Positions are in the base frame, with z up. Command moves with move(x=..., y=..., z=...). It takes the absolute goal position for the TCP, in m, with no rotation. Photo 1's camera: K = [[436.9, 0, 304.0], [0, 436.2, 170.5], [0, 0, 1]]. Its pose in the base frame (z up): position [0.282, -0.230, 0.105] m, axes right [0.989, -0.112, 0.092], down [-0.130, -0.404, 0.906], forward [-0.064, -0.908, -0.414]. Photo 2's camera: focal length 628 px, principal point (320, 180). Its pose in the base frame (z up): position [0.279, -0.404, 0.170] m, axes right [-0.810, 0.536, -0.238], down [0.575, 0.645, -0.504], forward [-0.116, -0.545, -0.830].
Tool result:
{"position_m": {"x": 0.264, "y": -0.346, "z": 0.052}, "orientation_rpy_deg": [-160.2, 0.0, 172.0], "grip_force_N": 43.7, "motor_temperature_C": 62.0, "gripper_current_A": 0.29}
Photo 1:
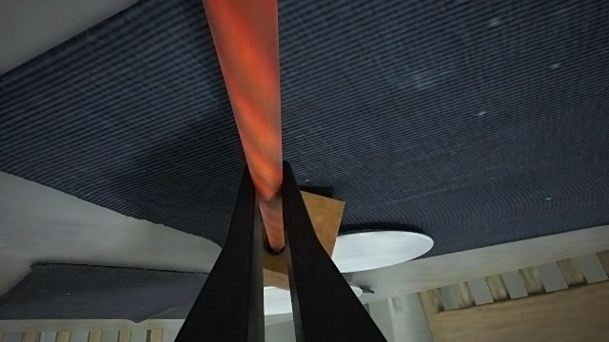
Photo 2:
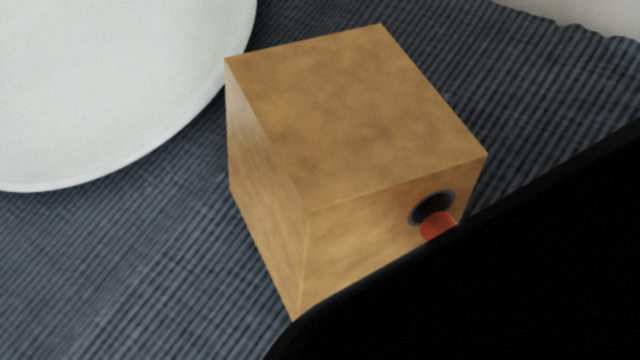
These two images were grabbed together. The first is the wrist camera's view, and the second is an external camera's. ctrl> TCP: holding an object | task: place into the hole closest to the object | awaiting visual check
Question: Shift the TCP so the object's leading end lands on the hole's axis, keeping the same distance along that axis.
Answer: move(x=0.262, y=-0.346, z=0.052)

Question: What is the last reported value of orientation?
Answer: [-160.2, 0.0, 172.0]
